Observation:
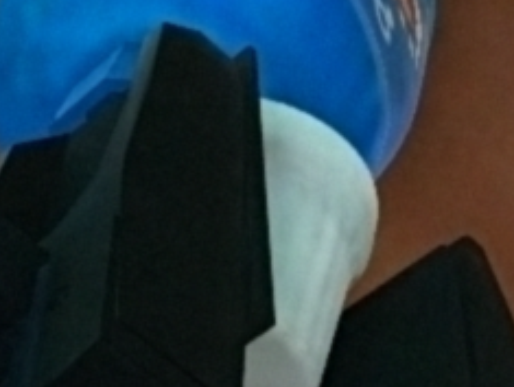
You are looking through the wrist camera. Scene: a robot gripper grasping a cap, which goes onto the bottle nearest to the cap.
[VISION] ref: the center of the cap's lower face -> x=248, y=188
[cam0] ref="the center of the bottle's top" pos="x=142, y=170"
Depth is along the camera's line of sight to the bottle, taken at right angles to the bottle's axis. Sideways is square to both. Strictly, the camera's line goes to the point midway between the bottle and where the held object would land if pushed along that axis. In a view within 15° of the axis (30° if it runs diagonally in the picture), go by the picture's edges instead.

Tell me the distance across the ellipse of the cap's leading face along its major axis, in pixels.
264
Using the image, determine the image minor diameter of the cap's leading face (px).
183
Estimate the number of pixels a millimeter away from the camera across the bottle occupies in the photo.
9.1
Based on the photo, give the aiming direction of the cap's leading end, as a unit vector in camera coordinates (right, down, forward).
[0.15, -0.69, 0.71]
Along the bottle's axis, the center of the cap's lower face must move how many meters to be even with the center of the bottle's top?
0.0057 m
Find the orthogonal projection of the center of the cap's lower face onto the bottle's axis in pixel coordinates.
x=133, y=190
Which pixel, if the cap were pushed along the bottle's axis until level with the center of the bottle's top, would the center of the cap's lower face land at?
x=254, y=168
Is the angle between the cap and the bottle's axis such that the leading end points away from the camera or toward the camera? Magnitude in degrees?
23.7° toward
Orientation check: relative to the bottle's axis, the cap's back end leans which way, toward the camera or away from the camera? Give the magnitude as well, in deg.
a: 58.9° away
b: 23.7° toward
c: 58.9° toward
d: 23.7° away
d
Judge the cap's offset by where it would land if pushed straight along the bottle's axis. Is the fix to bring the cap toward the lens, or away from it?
Away from the lens, 4.6 mm.
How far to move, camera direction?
4.6 mm away from the camera.
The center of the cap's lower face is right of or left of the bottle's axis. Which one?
Right
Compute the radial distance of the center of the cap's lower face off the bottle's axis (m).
0.0115
